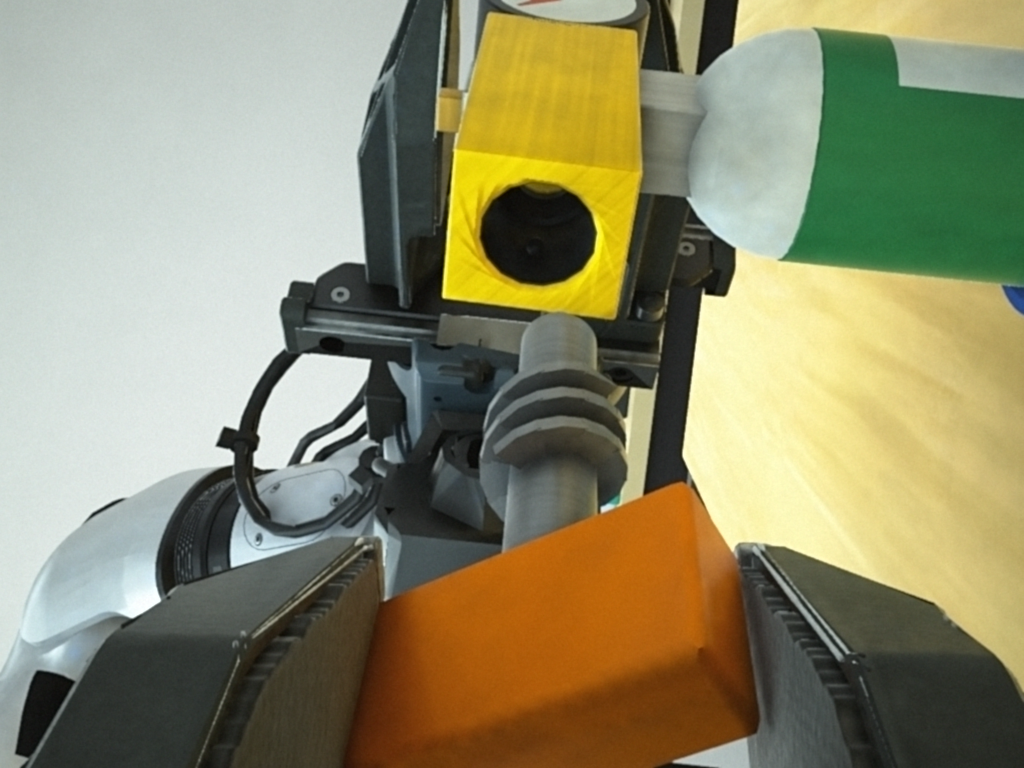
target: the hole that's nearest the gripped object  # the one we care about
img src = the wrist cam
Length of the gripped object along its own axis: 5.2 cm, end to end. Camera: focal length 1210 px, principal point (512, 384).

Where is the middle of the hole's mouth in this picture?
(537, 237)
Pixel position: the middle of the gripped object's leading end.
(559, 321)
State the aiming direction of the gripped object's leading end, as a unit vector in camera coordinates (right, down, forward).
[0.06, -0.56, 0.83]
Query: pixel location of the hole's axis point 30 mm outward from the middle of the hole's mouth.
(523, 404)
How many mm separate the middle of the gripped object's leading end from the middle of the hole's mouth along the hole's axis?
18.9 mm
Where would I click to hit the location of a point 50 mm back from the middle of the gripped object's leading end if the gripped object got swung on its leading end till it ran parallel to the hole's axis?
(539, 759)
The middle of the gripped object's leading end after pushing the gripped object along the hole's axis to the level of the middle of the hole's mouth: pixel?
(564, 224)
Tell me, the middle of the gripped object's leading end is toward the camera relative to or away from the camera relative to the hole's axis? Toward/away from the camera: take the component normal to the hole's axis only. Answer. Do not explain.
toward
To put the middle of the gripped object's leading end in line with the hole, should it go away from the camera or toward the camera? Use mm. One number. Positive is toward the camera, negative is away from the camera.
-1.8
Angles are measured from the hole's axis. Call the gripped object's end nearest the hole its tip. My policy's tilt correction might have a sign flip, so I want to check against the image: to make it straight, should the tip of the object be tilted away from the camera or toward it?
The tip should be tilted toward the camera.
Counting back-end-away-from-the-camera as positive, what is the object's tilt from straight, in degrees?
-3 degrees
